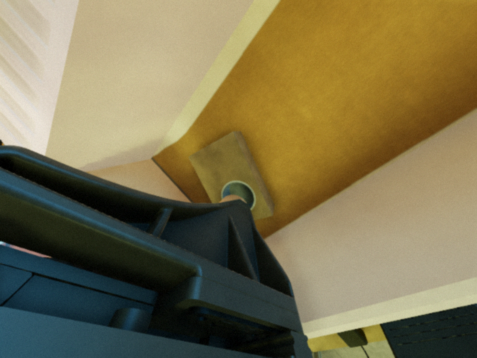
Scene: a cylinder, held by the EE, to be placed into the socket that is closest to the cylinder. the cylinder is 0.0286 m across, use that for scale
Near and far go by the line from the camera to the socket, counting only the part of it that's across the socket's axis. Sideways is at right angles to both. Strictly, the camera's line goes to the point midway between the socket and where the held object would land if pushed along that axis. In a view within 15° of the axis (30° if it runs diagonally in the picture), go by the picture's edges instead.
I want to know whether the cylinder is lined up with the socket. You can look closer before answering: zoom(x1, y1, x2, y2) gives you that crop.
zoom(180, 160, 280, 260)
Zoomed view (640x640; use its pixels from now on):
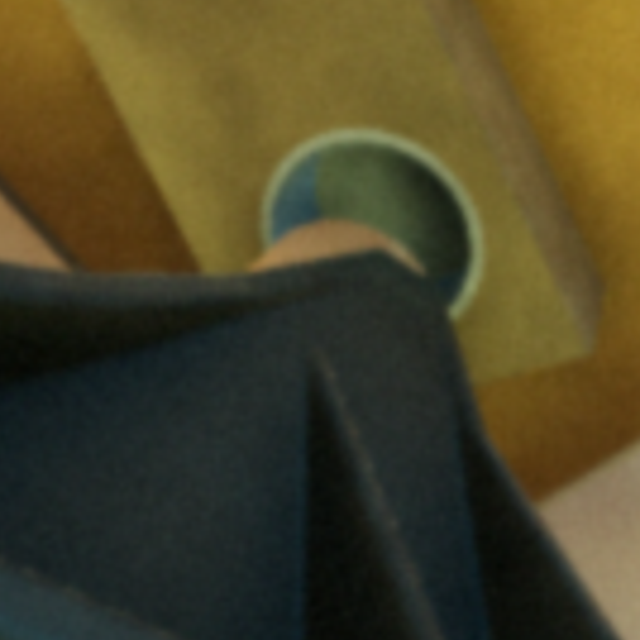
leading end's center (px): (345, 311)
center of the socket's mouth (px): (368, 240)
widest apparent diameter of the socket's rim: 211 px
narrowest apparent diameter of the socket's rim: 182 px
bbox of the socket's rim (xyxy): [271, 141, 471, 335]
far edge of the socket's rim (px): (316, 311)
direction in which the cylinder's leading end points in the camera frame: [0.31, -0.27, 0.91]
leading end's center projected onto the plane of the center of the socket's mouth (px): (348, 306)
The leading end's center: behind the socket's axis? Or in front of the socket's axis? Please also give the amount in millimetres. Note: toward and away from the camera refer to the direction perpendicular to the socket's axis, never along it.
11.0 mm behind
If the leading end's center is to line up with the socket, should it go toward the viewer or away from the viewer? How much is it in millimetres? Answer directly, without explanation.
11.0 mm toward
